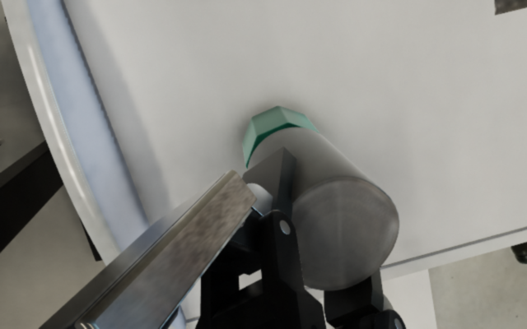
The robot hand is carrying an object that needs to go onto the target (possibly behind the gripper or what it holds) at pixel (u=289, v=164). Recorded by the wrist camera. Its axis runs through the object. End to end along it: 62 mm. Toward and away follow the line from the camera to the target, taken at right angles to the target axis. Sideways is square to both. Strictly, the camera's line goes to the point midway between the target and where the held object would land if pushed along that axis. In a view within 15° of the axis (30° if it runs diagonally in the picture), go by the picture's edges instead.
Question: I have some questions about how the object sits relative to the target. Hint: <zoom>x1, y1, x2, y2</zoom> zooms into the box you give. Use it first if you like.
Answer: <zoom>180, 110, 390, 320</zoom>
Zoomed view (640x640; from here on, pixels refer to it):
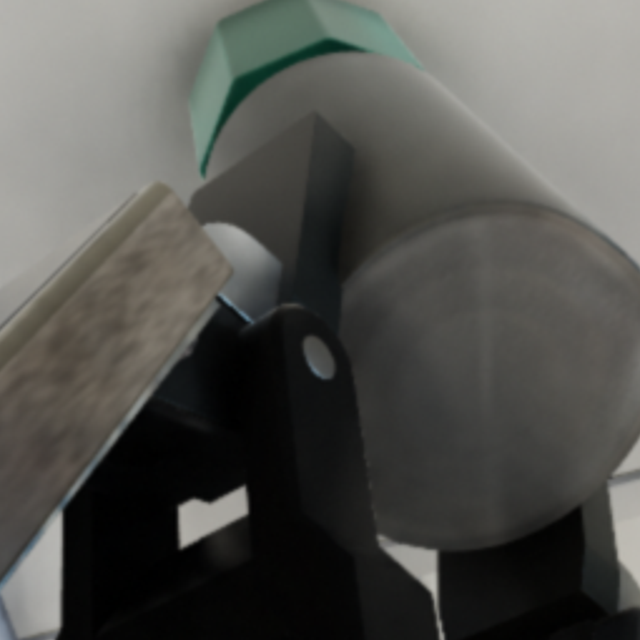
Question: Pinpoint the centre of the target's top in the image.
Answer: (331, 165)
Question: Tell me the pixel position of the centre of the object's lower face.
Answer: (341, 185)
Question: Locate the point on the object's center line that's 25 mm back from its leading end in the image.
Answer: (387, 252)
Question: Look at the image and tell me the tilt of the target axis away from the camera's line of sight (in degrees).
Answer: 21
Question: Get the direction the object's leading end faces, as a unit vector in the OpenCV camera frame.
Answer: [-0.19, -0.35, 0.92]
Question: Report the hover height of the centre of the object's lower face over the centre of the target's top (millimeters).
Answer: 2.8
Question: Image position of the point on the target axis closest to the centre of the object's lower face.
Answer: (334, 171)
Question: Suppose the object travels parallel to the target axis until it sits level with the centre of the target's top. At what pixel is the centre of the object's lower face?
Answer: (338, 179)
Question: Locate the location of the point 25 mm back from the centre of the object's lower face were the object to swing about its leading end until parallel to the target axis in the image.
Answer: (368, 248)
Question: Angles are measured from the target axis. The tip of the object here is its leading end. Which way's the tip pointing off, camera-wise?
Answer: Toward the camera.
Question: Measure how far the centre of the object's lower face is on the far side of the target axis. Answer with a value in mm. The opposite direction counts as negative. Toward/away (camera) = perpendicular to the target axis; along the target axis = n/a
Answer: 2.6
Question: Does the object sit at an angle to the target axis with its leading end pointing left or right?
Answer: Left
